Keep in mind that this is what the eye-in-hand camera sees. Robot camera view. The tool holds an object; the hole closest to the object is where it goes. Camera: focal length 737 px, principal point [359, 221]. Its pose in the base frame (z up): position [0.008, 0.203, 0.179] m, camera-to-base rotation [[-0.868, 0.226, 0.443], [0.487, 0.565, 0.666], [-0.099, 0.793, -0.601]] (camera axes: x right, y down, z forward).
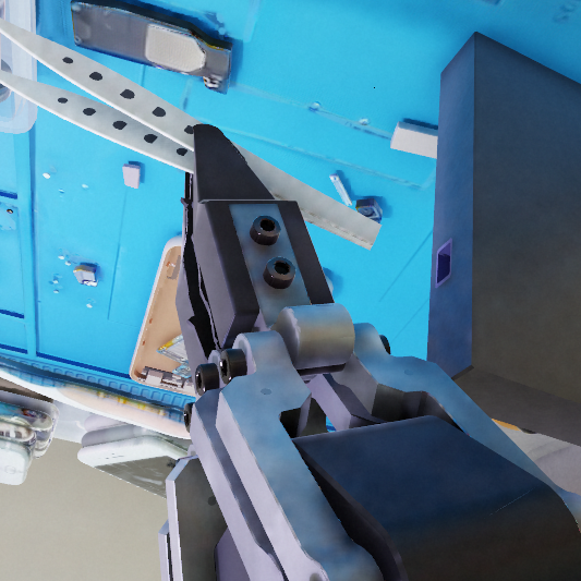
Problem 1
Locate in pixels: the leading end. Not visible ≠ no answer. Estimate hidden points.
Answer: [375, 237]

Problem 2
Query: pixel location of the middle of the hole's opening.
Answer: [443, 262]

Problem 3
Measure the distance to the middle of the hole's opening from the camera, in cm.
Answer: 18.1 cm

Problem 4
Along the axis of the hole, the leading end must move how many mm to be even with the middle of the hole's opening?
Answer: 19 mm

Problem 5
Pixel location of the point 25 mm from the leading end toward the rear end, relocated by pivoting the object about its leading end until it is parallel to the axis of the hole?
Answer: [278, 200]

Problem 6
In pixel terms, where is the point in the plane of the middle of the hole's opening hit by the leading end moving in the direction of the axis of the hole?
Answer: [443, 263]

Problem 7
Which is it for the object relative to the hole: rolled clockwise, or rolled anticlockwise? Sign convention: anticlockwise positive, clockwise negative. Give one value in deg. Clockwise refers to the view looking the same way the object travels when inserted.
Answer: 9.1

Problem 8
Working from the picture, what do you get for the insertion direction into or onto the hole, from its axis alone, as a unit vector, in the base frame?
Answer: [-0.56, 0.83, 0.00]

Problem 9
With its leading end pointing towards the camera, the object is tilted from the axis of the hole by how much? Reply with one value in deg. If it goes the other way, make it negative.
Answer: 16.7

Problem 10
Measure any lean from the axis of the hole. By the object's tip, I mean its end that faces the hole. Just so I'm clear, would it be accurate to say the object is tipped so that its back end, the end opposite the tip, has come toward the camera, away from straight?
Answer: No

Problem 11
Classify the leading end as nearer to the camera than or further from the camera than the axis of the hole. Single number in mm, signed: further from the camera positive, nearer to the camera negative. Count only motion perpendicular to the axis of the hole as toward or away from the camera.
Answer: 0

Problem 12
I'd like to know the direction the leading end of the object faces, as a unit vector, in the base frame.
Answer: [-0.67, 0.70, 0.25]

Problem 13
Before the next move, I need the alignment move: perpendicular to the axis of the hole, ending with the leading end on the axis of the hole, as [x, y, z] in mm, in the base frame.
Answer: [0.0, 0.0, -0.2]

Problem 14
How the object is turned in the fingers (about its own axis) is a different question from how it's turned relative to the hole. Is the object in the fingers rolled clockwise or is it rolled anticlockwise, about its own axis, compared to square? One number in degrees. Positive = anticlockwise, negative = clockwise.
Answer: 0.6
